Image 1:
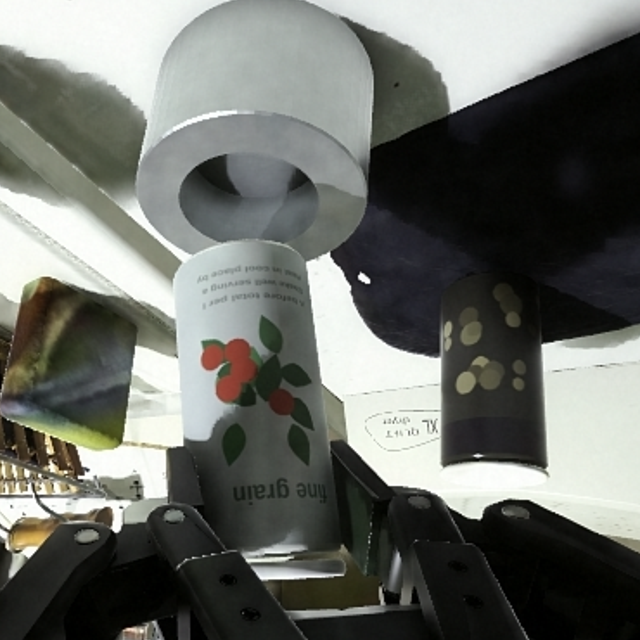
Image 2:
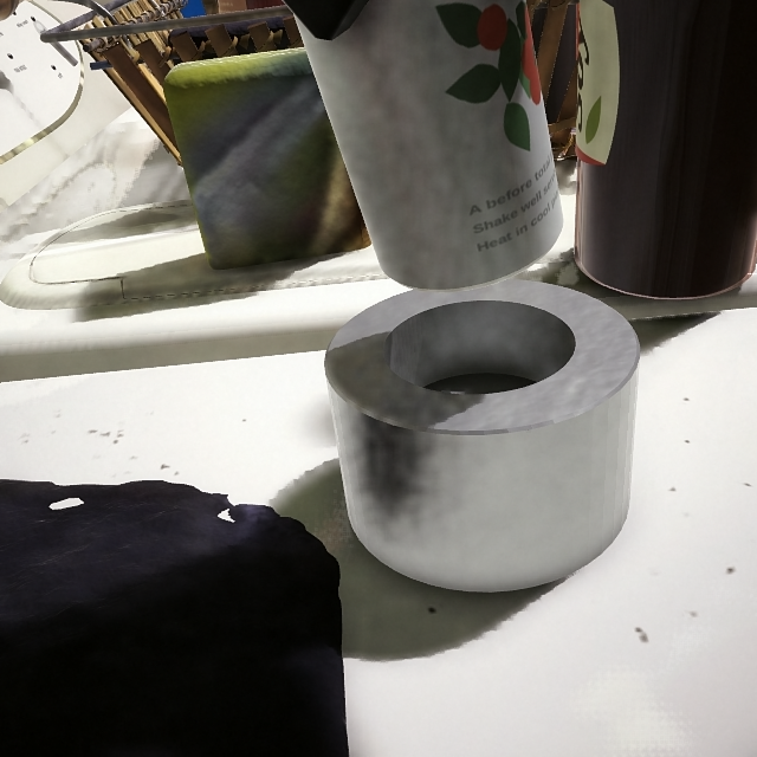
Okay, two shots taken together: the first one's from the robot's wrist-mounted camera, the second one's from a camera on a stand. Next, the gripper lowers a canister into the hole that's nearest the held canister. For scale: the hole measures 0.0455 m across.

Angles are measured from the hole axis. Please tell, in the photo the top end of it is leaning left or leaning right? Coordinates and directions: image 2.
left

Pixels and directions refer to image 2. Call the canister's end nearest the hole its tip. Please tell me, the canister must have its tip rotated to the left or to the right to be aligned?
To the left.
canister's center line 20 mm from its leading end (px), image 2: [450, 161]

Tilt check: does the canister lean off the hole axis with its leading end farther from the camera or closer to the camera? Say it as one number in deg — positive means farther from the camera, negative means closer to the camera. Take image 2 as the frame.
7

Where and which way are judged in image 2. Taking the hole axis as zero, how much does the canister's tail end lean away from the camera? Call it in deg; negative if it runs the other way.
-7
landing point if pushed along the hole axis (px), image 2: [475, 342]
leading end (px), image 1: [239, 272]
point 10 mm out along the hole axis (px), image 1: [244, 231]
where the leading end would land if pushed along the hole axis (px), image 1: [248, 206]
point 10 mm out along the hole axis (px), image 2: [475, 305]
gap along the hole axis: 25.1 mm
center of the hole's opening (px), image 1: [247, 205]
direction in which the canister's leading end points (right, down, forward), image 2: [0.28, 0.76, 0.59]
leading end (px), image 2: [470, 244]
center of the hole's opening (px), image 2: [477, 342]
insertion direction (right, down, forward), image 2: [0.11, 0.85, 0.51]

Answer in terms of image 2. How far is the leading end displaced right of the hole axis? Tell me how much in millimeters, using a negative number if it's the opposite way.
-0.5

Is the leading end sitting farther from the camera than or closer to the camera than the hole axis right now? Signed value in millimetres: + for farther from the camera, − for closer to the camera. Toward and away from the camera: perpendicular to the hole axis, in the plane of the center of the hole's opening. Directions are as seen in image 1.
0.4
